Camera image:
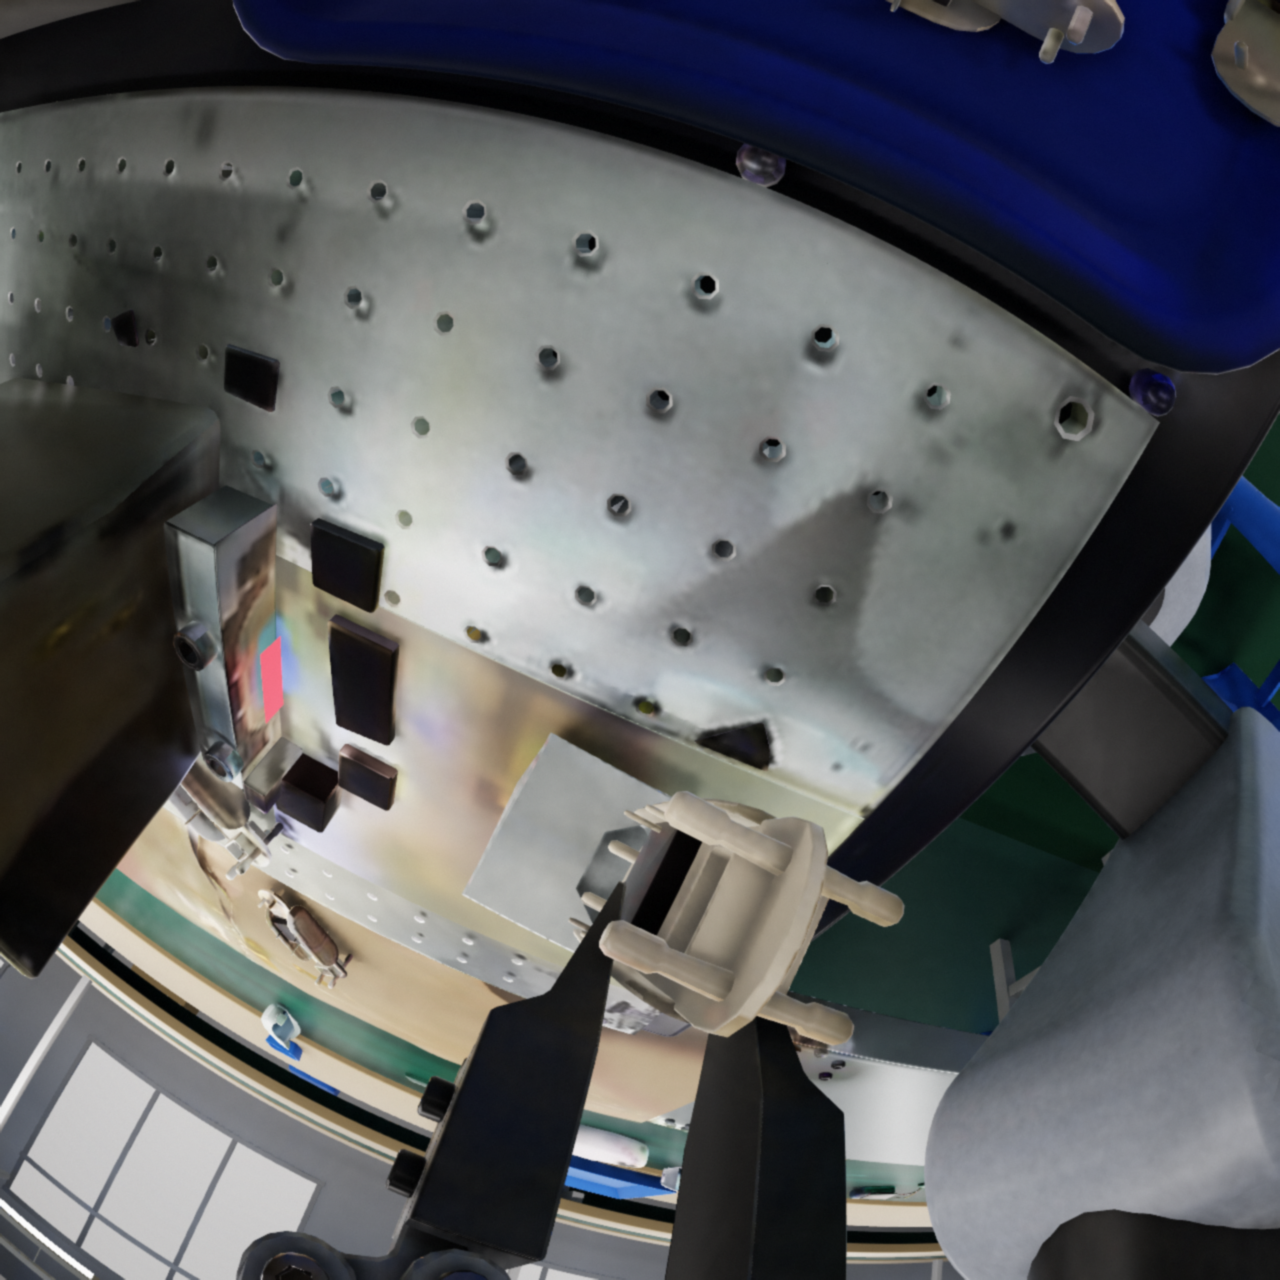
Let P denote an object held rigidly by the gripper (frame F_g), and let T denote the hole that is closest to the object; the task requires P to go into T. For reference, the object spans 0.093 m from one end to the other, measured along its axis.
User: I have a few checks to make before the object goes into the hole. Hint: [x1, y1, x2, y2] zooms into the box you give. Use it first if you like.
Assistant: [510, 780, 810, 1080]
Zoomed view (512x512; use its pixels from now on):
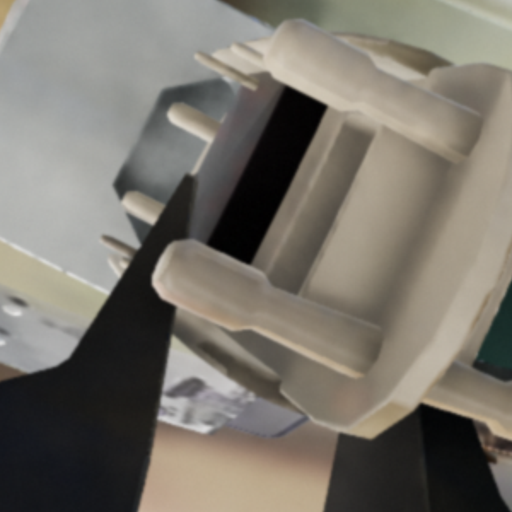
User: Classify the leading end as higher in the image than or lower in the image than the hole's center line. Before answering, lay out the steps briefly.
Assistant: Leading end at (196, 180), hole at (196, 166)
Gap along the axis ≈ 2.5 mm
Pushed straight in, it lands at (192, 179)
Its miss has a component of 12.8 px down in the image
Scale that way ≈ 6.88 px/mm
Offset = 12.8 / 6.88 = 1.9 mm
Answer: lower
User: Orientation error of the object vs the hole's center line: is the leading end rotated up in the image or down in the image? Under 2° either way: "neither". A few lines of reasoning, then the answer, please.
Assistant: Leading end at (196, 180)
50 mm back along its center line: (292, 211)
If it were straight, that would be at (291, 207)
The difference has a component of 3.5 px down in the image
At about 10.12 px/mm, that's 3.5 / 10.12 = 0.3 mm
Its tail end leans asin(0.3 / 50) = 0° that way
Answer: neither
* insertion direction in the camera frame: [-0.20, 0.31, 0.93]
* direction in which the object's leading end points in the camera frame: [-0.21, 0.31, 0.93]
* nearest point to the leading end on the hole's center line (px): (199, 167)
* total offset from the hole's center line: 1.9 mm
